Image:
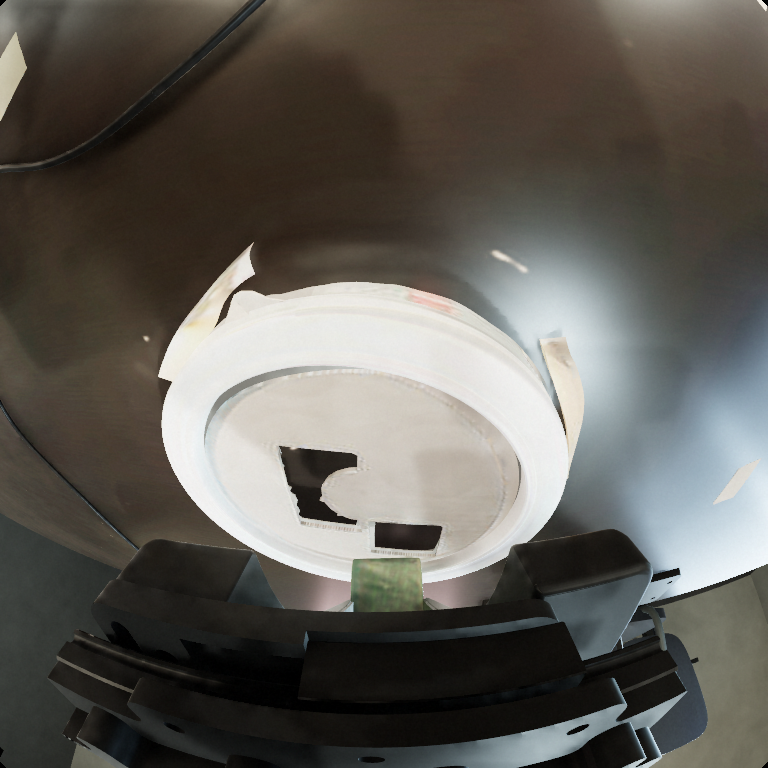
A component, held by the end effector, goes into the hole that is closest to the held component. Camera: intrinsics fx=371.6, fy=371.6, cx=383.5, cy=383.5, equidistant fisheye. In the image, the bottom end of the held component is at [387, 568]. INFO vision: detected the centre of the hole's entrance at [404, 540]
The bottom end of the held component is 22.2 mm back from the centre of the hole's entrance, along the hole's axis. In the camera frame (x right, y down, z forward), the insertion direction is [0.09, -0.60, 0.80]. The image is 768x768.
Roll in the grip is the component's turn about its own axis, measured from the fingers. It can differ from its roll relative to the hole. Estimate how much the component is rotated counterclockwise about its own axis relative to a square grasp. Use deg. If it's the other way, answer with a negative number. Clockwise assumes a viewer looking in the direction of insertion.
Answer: 1
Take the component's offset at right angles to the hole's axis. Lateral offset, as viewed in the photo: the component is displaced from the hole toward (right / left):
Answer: Left
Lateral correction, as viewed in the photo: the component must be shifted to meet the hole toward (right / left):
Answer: Right
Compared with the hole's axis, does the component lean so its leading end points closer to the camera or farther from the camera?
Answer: closer
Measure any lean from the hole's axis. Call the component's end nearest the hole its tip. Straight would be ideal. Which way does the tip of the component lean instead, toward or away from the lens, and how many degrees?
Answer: Toward the lens, 5°
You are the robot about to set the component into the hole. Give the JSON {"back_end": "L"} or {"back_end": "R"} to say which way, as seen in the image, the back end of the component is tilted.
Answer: {"back_end": "R"}
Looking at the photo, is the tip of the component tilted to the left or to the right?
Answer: To the left.
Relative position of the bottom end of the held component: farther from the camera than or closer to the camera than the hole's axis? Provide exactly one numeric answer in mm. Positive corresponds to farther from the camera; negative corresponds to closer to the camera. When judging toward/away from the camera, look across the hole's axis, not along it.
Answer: -11.7
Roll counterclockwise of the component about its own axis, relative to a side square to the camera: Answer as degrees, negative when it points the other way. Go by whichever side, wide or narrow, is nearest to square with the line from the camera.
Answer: 1
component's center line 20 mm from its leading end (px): [387, 608]
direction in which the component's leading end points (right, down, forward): [-0.01, -0.67, 0.74]
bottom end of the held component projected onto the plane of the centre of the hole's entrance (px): [391, 528]
